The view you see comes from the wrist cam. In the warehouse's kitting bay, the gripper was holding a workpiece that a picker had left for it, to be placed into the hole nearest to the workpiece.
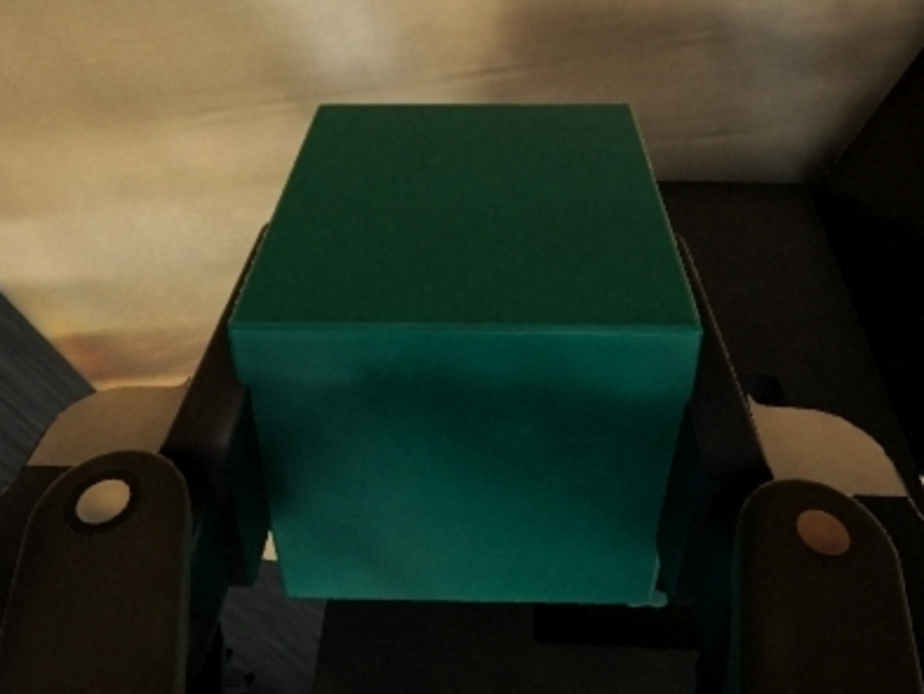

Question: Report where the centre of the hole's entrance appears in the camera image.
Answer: [672, 492]
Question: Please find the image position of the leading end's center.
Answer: [477, 452]
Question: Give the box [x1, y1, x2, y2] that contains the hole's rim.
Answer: [530, 367, 860, 658]
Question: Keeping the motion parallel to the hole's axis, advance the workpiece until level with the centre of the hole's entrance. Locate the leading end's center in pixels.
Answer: [478, 520]
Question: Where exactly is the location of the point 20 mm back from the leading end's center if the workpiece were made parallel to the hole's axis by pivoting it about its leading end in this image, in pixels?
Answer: [476, 377]
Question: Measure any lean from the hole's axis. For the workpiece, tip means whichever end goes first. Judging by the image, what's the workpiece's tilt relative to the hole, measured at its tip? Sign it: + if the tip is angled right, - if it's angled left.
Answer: 3°
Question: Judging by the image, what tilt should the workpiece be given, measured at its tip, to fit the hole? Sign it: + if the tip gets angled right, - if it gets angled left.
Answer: -3°
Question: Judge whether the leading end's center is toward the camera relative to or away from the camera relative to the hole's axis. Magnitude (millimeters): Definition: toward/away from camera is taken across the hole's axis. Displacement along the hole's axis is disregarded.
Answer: 12.9 mm toward
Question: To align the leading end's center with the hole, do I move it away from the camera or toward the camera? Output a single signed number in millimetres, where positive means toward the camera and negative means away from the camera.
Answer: -12.9
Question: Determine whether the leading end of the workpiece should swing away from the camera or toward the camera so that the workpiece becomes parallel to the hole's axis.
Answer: away
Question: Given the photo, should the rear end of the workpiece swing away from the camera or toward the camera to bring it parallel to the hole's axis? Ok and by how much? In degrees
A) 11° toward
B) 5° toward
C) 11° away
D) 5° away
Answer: A
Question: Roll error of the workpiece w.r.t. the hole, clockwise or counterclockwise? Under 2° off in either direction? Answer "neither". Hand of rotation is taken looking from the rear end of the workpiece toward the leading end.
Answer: neither
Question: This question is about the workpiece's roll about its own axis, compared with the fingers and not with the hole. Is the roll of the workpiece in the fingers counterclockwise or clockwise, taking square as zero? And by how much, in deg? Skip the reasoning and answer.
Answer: 0°
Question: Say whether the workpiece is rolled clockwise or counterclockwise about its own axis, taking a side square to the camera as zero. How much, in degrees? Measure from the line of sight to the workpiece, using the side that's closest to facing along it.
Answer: 2° clockwise
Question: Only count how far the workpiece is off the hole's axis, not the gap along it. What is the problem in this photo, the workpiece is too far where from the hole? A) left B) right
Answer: A
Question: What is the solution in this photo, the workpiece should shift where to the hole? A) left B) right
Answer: B
